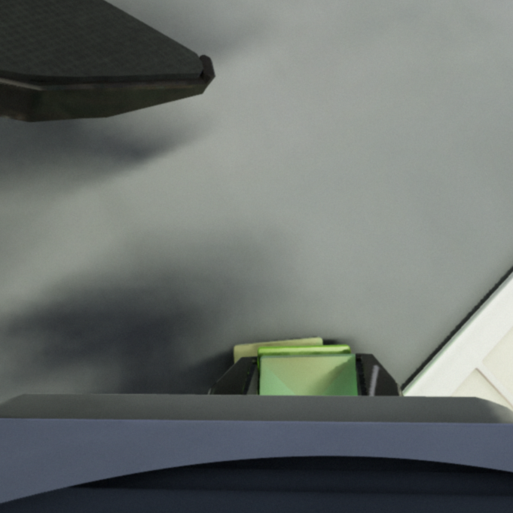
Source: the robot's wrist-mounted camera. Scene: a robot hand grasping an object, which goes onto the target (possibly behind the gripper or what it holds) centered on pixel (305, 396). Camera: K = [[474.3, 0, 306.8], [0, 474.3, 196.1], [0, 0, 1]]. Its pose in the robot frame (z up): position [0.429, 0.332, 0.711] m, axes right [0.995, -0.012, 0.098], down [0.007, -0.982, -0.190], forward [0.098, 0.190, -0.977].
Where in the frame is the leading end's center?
[308, 404]

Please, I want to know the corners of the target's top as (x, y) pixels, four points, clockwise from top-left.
[257, 347], [351, 345], [353, 446], [256, 450]

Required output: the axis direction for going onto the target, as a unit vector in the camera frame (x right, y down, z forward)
[-0.10, 0.19, 0.98]

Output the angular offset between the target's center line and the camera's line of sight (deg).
13

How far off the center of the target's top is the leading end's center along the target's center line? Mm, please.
Hard to tell from nearly end-on: roughly 0 to 7 mm. A side view would settle it.

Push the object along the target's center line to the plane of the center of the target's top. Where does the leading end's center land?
[307, 401]

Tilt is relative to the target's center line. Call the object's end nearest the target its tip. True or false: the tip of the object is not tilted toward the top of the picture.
False

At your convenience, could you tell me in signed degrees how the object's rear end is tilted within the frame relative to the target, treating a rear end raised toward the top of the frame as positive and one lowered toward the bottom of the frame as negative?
-6°

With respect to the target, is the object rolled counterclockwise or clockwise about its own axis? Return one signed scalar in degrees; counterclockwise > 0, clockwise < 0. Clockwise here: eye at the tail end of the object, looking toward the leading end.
-1

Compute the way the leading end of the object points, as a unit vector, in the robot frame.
[-0.04, 0.10, -0.99]

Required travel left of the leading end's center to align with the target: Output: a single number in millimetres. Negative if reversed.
0.5

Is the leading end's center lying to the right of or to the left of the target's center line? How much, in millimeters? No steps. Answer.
0.5 mm right

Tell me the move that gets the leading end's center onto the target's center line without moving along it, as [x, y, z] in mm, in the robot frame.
[-0.5, 1.5, 0.0]

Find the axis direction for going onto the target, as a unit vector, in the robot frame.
[0.00, 0.00, -1.00]

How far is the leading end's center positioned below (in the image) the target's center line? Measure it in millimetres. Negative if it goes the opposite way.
1.5

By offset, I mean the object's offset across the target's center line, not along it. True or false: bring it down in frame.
False
